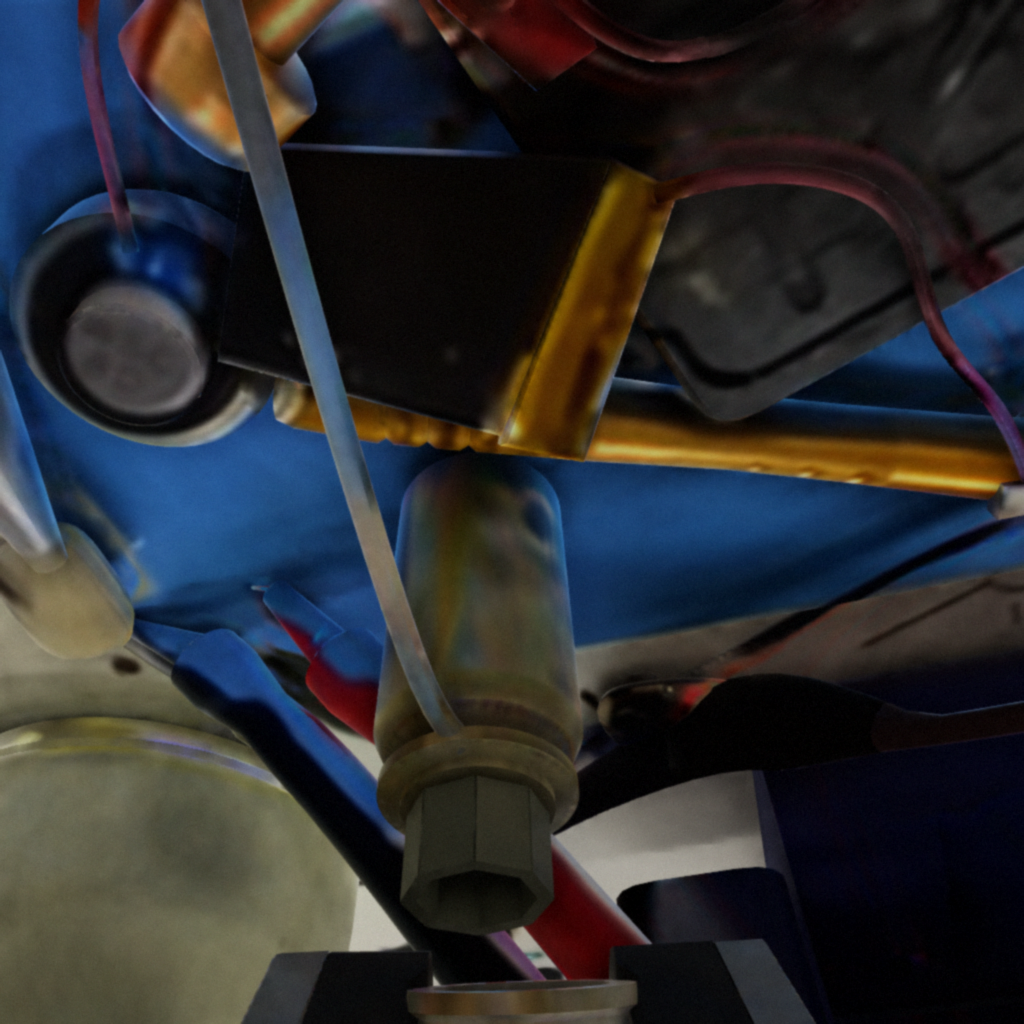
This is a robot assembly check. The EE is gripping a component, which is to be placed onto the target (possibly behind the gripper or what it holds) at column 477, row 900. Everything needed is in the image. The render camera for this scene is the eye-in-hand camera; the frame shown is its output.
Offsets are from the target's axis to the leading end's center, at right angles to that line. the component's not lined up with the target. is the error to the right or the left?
to the right

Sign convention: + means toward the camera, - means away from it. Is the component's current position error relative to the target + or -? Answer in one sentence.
The error is -.

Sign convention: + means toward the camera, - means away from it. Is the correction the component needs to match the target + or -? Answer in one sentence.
The correction is +.

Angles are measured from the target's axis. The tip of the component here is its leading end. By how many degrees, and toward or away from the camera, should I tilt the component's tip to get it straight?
24 degrees, away from the camera.

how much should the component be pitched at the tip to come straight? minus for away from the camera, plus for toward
-24°
